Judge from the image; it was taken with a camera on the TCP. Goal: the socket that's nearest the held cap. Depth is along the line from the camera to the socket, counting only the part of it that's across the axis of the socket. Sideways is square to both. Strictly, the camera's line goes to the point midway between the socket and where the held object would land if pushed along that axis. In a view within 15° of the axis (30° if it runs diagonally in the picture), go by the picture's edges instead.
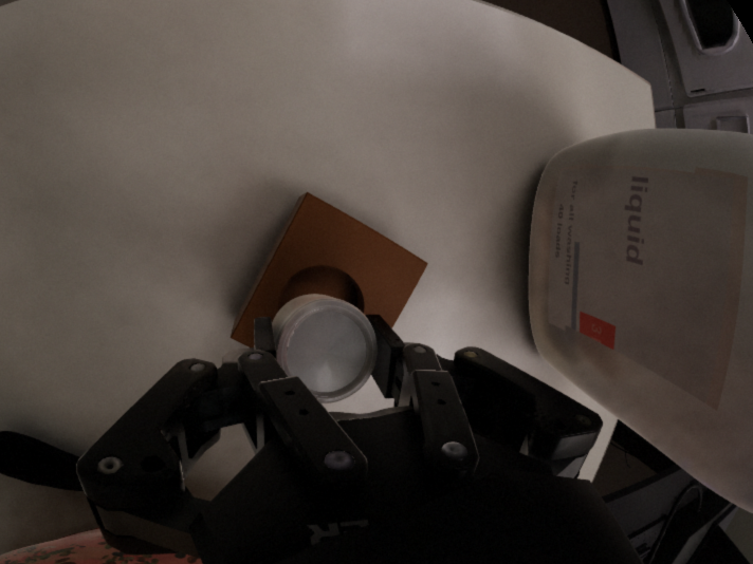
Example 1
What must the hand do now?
Tilt the held cap's back end 4 deg left and 6 deg away from the camera, pivoting on its leading end. Move the held cap 10.1 mm right and 5.4 mm towards the camera. Then push it straight in.
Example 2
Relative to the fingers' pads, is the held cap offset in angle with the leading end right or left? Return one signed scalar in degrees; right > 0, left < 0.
+1
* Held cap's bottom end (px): (315, 342)
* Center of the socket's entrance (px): (321, 309)
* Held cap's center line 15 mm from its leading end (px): (320, 349)
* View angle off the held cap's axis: 14 deg
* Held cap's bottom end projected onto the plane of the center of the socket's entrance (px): (308, 328)
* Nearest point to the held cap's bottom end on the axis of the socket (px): (328, 321)
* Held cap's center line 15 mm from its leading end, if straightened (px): (319, 353)
